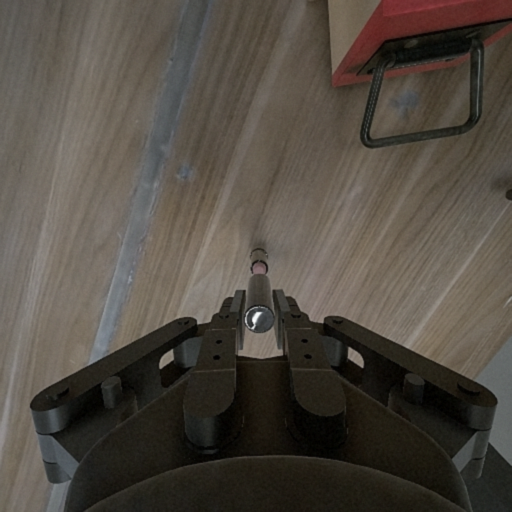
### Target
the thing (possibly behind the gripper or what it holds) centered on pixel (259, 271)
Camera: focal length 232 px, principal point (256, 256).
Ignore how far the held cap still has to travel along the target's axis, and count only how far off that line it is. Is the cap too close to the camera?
No.
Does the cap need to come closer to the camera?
Yes.
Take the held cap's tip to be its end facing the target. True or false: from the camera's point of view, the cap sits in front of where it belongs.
False
